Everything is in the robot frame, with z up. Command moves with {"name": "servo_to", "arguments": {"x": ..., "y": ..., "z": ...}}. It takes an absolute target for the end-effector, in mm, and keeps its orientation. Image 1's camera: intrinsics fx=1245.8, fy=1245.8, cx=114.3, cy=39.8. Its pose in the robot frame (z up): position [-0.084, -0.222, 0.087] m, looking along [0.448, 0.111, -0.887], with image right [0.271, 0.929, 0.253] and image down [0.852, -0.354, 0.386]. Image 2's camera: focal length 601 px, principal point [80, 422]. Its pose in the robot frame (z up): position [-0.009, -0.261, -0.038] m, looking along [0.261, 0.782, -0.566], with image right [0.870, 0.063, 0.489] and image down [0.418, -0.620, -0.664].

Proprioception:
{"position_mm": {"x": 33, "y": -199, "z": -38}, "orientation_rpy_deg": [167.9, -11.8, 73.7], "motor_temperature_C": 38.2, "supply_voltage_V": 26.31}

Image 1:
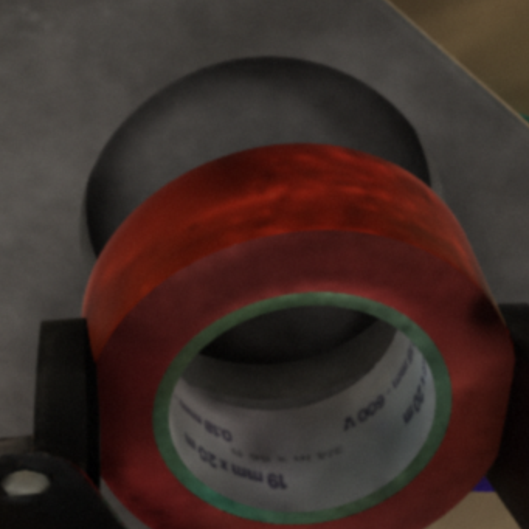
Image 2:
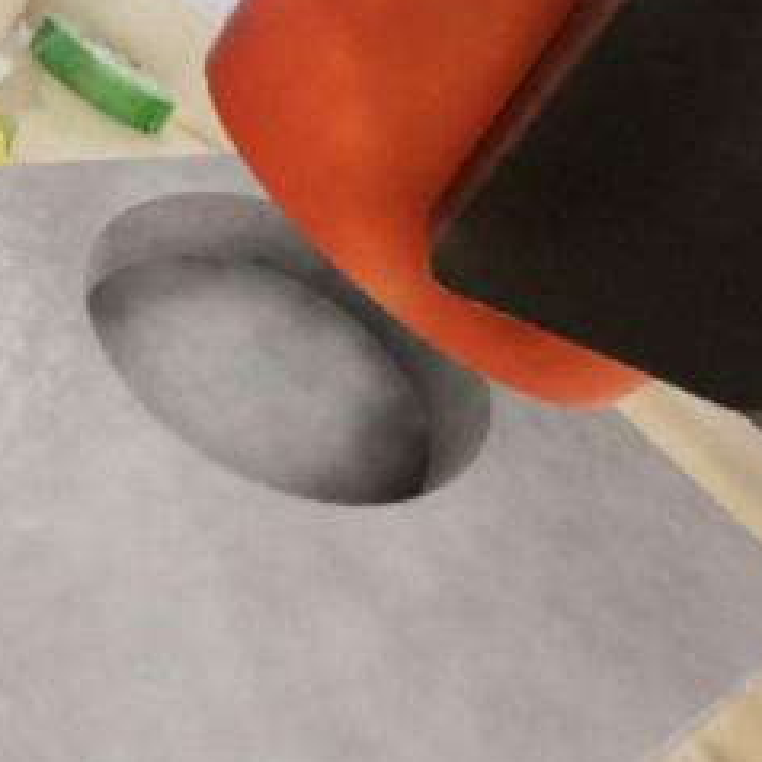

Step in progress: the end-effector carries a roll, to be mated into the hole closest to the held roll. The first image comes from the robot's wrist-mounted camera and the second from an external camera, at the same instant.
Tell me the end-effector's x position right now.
33
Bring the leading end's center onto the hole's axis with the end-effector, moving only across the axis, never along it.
{"name": "servo_to", "arguments": {"x": 28, "y": -199, "z": -39}}
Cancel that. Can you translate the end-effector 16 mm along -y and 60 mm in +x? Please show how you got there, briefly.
Now at {"x": 33, "y": -199, "z": -38}
Move by {"x": 60, "y": -16, "z": 0}
x: 33 + 60 = 93
y: -199 - 16 = -215
z: -38 + 0 = -38
Final answer: {"name": "servo_to", "arguments": {"x": 93, "y": -215, "z": -38}}
